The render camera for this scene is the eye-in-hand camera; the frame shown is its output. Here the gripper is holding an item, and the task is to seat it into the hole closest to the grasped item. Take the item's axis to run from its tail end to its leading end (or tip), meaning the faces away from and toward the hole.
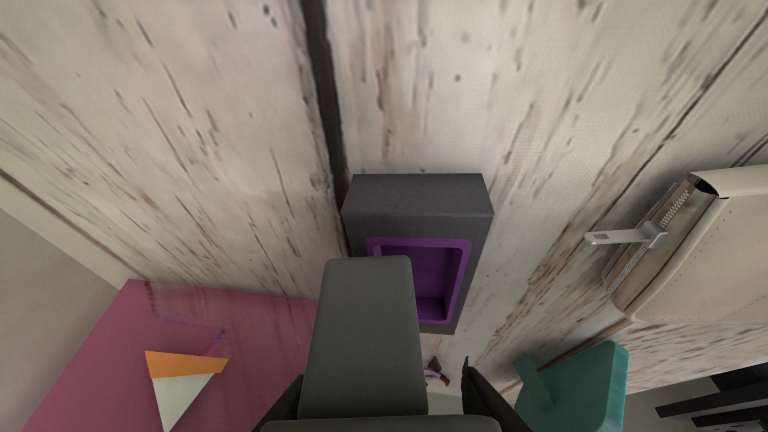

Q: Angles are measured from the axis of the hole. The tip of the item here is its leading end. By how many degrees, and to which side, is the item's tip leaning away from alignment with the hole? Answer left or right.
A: 7 degrees, left
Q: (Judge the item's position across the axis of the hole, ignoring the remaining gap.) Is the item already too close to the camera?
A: Yes
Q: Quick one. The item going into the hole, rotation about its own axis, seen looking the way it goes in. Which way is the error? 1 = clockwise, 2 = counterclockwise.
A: 1
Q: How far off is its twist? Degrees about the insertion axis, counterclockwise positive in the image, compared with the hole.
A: -2
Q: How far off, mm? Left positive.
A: 21 mm
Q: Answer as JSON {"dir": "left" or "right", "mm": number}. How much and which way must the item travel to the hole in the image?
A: {"dir": "right", "mm": 21}
